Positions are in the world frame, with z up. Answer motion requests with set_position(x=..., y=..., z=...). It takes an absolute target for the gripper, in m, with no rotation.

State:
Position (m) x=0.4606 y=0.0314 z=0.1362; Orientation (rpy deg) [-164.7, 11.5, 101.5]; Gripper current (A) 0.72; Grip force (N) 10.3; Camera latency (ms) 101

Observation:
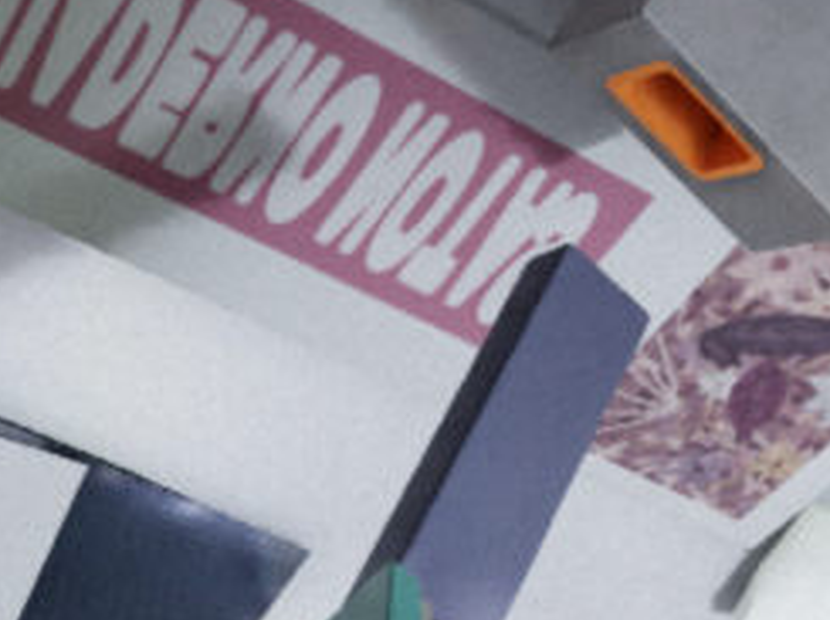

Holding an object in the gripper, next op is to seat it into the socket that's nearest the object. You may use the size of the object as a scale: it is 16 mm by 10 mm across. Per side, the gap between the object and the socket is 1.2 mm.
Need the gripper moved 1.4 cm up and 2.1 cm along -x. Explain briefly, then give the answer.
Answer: Now at x=0.4606 y=0.0314 z=0.1362
Move by x=-0.0210 y=0.0000 z=0.0140
x: 0.4606 - 0.0210 = 0.4396
y: 0.0314 + 0.0000 = 0.0314
z: 0.1362 + 0.0140 = 0.1502
=> set_position(x=0.4396, y=0.0314, z=0.1502)

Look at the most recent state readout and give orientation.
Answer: [-164.7, 11.5, 101.5]
